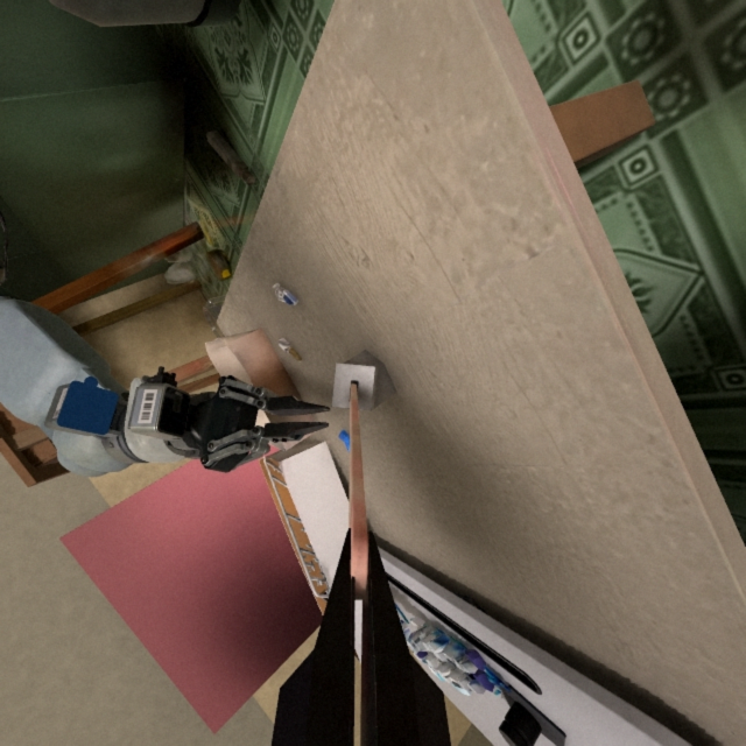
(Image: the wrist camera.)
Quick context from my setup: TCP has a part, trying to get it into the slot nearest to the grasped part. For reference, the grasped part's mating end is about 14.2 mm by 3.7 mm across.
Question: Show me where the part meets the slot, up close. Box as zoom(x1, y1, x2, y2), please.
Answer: zoom(290, 330, 410, 450)
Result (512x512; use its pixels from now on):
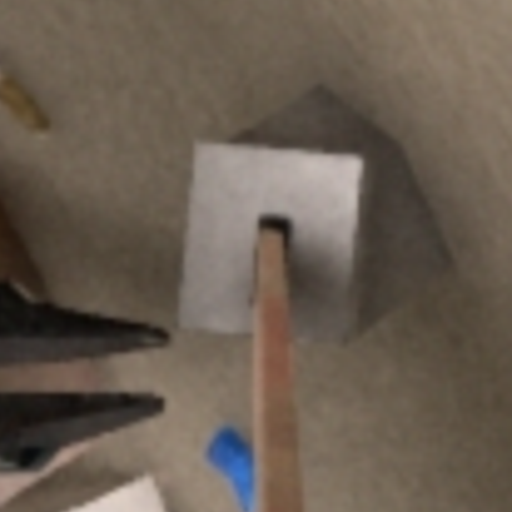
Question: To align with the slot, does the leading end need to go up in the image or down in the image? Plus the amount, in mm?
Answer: 0.4 mm up
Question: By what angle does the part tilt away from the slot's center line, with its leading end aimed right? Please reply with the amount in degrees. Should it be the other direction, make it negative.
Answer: -8
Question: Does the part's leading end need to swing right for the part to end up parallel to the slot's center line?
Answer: yes
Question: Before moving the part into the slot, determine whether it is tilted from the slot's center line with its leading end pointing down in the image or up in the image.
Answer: up
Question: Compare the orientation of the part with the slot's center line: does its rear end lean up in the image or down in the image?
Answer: down
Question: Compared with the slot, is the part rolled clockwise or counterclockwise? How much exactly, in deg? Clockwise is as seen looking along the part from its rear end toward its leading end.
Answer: 1° counterclockwise
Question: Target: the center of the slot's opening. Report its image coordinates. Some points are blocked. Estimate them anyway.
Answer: [270, 263]
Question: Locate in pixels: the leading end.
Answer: [268, 265]
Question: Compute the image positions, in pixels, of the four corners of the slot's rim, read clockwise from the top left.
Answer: [259, 213], [292, 216], [282, 312], [249, 309]
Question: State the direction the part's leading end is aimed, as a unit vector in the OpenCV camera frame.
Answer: [-0.06, -0.17, 0.98]
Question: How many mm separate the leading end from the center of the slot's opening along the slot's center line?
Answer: Can't tell exactly from nearly end-on: roughly 0 to 10 mm. A side view would help.
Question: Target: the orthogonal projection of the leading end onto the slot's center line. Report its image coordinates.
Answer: [268, 263]
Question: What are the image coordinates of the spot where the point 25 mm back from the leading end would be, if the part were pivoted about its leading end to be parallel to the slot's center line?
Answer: [247, 265]
